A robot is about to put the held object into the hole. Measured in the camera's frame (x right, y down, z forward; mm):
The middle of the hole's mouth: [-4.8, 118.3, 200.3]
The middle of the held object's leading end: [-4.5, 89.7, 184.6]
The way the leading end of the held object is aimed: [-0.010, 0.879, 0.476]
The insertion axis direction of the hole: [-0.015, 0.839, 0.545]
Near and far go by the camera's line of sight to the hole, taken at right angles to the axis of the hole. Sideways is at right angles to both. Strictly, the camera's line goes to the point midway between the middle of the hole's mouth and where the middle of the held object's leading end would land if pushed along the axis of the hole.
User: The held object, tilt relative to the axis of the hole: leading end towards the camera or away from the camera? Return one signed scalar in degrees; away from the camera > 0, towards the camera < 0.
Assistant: -5

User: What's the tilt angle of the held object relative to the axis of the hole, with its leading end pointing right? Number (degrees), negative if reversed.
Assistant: 0

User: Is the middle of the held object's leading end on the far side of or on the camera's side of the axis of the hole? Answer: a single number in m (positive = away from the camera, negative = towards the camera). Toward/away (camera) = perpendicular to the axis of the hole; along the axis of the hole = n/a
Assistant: 0.002
